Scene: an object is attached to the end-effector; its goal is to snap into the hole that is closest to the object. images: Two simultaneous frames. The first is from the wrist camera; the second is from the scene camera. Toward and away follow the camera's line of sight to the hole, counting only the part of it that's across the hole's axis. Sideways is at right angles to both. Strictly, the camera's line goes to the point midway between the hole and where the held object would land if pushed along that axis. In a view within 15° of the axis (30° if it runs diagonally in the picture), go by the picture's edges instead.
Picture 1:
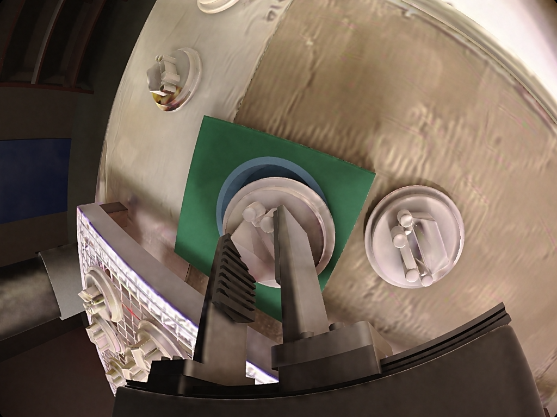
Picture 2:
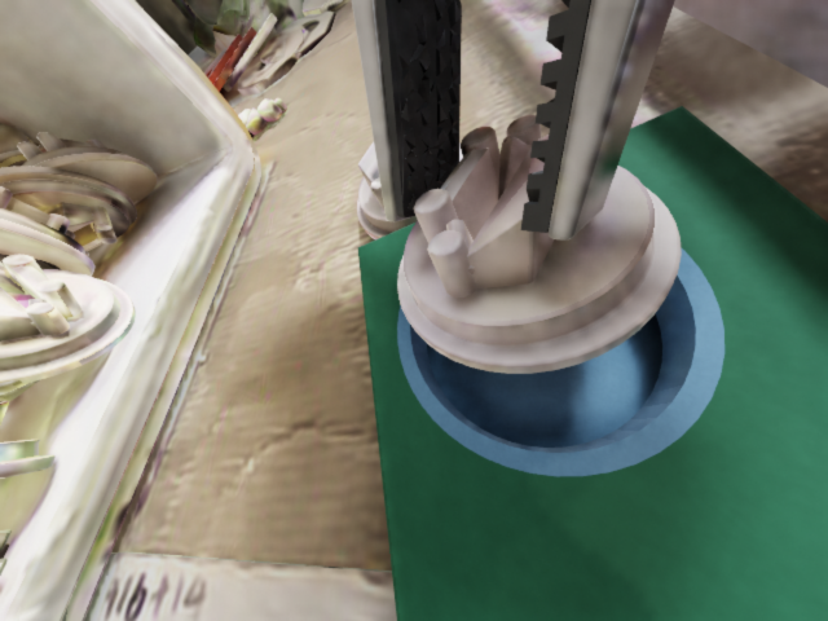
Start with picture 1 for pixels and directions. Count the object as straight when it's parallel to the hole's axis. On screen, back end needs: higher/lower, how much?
Higher, 7°
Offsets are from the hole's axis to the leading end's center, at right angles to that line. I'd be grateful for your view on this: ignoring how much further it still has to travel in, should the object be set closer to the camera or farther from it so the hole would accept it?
farther
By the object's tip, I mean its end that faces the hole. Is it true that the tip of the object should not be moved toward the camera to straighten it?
No
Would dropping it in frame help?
No
